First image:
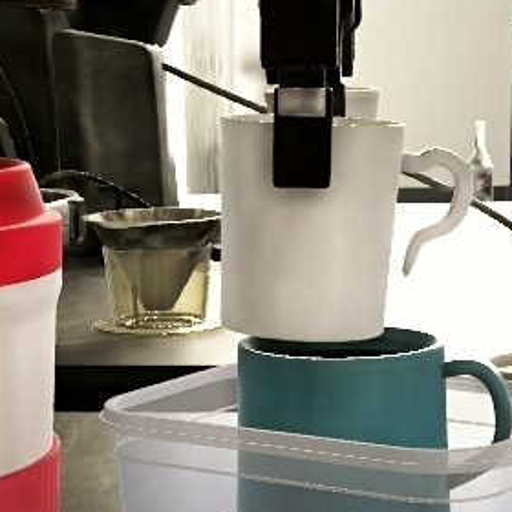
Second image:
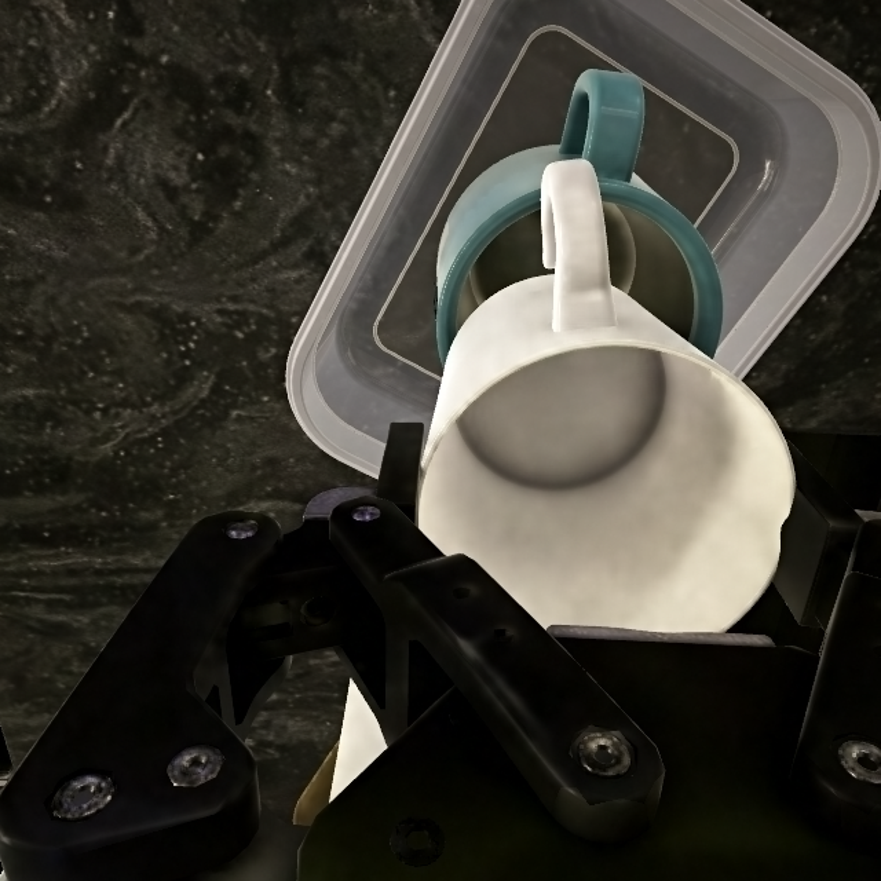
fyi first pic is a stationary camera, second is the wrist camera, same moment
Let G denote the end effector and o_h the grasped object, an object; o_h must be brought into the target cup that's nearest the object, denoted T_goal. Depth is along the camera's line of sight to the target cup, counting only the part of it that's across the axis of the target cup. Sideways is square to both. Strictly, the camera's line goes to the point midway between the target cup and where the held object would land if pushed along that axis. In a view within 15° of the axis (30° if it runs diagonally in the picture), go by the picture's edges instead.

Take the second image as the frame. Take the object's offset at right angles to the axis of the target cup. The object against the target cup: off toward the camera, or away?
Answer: away

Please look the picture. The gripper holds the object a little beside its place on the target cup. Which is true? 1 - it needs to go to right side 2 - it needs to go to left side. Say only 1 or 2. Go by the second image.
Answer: 1

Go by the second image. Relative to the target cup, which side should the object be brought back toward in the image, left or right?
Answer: Right

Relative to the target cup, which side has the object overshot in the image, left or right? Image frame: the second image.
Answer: Left

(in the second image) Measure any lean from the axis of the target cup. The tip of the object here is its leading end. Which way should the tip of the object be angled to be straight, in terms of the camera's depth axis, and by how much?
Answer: Toward the camera, 4°
